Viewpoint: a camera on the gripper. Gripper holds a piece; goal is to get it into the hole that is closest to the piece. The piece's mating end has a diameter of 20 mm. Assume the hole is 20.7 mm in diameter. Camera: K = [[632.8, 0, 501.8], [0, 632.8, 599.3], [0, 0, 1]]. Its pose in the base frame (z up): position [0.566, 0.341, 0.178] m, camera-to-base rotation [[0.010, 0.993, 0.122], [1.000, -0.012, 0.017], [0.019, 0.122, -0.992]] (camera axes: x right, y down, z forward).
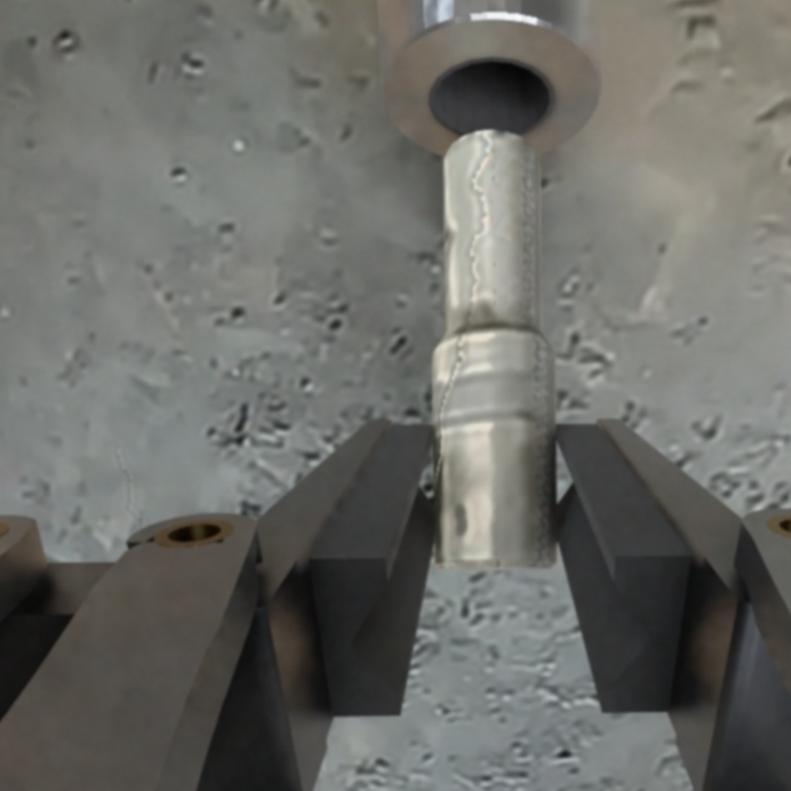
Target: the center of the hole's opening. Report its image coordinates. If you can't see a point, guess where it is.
(491, 103)
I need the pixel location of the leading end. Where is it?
(491, 162)
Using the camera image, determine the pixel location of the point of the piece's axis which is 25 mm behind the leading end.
(493, 299)
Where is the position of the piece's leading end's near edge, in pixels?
(490, 127)
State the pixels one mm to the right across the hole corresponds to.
5.6
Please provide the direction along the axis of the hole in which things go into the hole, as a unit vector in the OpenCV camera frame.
[-0.03, -0.99, -0.12]
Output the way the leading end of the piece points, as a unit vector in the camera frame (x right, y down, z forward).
[-0.01, -1.00, -0.02]
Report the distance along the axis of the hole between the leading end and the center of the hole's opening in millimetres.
8.7 mm
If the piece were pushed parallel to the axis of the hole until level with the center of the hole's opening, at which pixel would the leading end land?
(490, 111)
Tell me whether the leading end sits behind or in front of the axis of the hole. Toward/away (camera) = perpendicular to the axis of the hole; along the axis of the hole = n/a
behind
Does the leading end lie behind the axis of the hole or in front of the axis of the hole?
behind
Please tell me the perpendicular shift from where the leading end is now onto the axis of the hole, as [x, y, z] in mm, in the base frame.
[0.0, 0.3, 2.3]
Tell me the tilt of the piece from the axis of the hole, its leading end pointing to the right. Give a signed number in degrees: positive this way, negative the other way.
0.8
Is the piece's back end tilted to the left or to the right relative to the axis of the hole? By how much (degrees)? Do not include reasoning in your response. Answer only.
left, 0.8 degrees
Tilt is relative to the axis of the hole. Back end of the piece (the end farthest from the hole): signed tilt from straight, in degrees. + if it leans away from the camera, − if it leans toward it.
-5.8°
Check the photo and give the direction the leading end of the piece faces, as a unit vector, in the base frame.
[-0.99, 0.00, -0.10]
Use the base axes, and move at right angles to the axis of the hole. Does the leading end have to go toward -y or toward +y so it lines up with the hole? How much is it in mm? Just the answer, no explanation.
+y, 0.3 mm
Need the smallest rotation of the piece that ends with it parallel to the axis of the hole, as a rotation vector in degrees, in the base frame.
[0, 6, 1]
